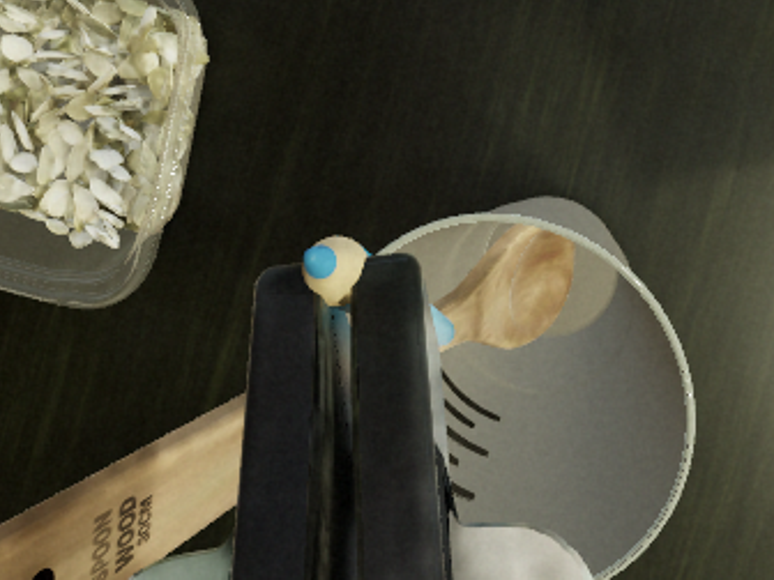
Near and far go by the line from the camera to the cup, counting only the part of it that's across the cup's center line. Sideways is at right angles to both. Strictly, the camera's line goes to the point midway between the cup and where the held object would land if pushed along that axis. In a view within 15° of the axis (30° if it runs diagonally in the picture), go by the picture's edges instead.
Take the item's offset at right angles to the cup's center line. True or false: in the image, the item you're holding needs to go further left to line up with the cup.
False
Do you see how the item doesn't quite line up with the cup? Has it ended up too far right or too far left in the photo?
It's ended up too far left.
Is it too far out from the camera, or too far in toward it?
Too far in toward the camera, 12.1 mm.
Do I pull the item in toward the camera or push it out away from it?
Push it out away from the camera, 12.1 mm.
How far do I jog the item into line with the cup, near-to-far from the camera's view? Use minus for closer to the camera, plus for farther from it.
+12.1 mm
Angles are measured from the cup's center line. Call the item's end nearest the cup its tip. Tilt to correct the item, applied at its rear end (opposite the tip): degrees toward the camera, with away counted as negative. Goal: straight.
-18°
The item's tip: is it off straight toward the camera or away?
Away, by 18°.
